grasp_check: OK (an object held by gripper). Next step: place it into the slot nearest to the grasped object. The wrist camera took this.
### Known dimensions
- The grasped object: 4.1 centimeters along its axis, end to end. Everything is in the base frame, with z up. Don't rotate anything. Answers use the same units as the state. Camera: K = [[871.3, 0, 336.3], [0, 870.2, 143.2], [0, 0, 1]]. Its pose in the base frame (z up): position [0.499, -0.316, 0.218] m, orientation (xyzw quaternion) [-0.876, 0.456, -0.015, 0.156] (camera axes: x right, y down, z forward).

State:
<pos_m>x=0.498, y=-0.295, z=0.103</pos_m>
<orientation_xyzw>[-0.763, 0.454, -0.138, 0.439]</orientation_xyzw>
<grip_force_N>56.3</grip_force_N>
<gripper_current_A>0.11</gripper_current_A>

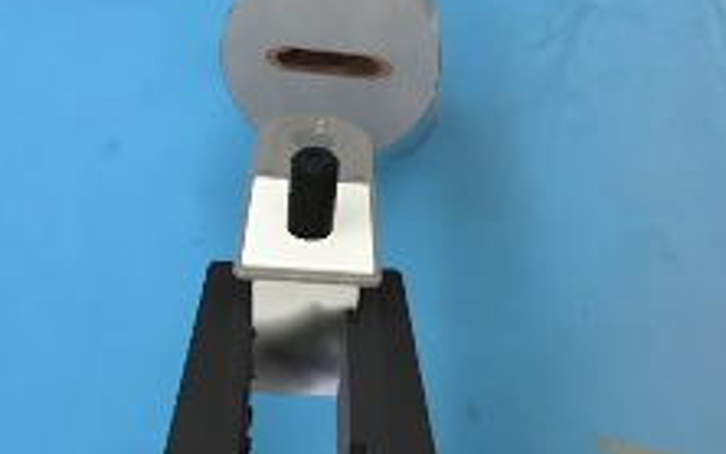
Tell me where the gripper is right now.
x=0.498, y=-0.295, z=0.103

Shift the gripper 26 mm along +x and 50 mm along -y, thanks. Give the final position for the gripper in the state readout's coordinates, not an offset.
x=0.524, y=-0.345, z=0.103

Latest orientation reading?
[-0.763, 0.454, -0.138, 0.439]
